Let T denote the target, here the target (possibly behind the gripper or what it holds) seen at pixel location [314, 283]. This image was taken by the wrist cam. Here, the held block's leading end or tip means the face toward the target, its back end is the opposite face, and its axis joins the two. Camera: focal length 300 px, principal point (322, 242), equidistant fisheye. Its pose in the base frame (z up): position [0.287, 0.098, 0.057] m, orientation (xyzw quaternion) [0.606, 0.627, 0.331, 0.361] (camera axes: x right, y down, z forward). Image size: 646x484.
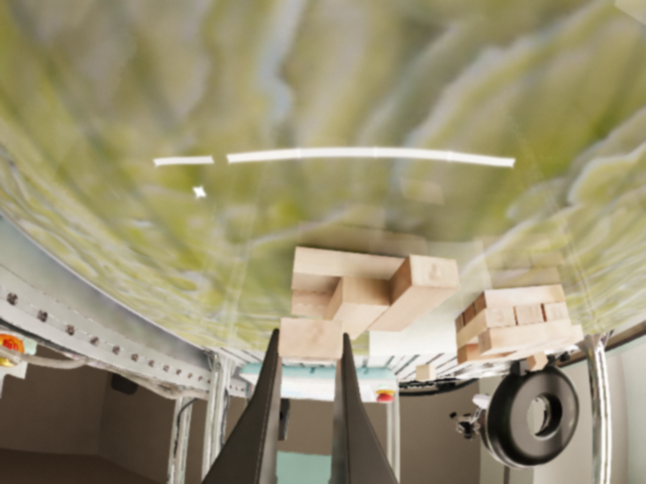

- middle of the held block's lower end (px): (311, 332)
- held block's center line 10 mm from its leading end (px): (310, 351)
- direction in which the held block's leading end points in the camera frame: [0.05, -0.90, 0.42]
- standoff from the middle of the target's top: 26.9 mm
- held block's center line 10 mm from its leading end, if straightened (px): (309, 351)
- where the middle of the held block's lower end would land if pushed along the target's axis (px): (314, 283)

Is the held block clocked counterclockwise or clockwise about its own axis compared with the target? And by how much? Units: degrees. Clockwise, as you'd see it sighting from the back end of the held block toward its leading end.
counterclockwise, 5 degrees

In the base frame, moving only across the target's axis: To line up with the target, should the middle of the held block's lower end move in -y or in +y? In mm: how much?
0.0 mm

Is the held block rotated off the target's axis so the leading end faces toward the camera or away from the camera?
toward

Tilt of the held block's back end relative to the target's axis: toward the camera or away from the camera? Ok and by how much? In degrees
away, 6 degrees

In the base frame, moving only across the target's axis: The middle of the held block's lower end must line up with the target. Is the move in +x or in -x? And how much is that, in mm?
+x, 0.5 mm

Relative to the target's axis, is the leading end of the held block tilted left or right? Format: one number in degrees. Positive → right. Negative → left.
-1

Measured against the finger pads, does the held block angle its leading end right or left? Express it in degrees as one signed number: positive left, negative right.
0

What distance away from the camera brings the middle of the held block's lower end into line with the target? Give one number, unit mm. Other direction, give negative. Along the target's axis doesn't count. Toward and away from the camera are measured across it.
+0.5

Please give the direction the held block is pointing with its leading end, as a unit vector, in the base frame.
[-0.11, 0.00, -0.99]

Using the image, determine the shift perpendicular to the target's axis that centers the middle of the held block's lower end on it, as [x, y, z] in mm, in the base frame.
[0.5, 0.0, 0.0]
